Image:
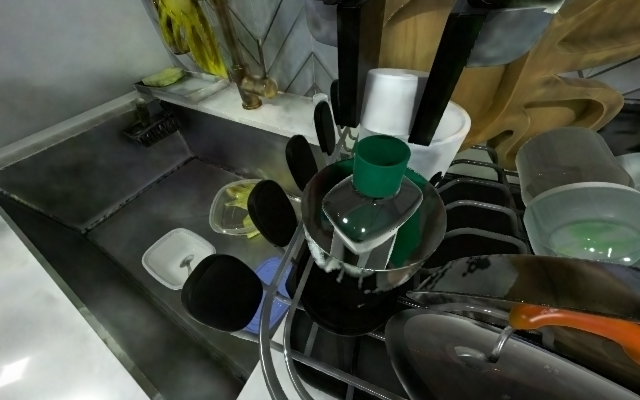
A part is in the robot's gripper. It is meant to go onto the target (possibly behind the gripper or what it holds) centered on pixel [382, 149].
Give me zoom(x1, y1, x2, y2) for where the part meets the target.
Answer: zoom(320, 40, 460, 180)
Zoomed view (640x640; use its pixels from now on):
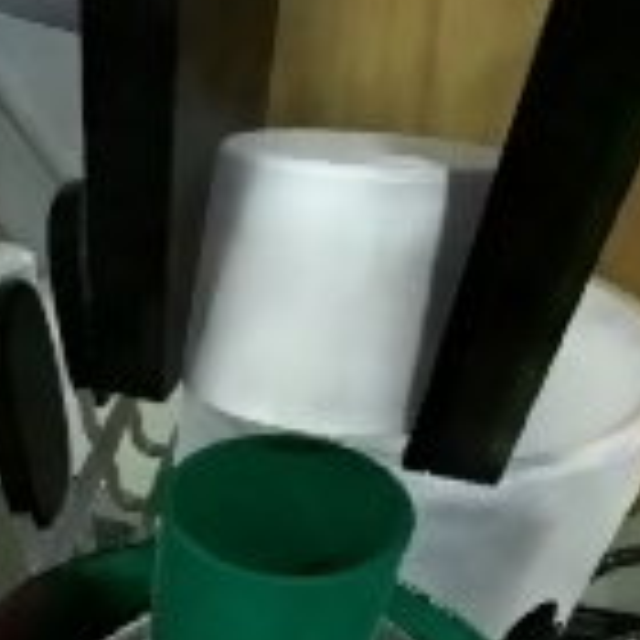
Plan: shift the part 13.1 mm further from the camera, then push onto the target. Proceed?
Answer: Not yet. That move goes the wrong way. Swing the part's rear end 13° nearer to the camera, pivoting on its leading end. Shift the part 13.1 mm nearer to the camera. Then guide it straight on.
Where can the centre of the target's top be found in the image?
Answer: (284, 502)
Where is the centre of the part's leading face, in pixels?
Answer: (313, 388)
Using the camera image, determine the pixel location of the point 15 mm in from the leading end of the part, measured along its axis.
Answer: (361, 193)
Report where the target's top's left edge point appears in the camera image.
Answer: (161, 484)
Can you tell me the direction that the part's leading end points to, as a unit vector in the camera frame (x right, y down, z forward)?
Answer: [-0.04, 0.78, 0.62]
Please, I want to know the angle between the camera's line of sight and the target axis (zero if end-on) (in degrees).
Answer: 54°
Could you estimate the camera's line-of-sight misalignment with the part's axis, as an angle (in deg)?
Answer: 73°
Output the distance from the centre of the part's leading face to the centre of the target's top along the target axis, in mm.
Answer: 2.7 mm
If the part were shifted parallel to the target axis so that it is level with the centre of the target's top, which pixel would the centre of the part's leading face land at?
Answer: (307, 416)
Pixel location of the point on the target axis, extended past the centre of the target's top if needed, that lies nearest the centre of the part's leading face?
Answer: (291, 473)
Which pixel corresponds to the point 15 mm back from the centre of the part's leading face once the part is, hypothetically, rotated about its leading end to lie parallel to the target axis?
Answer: (354, 205)
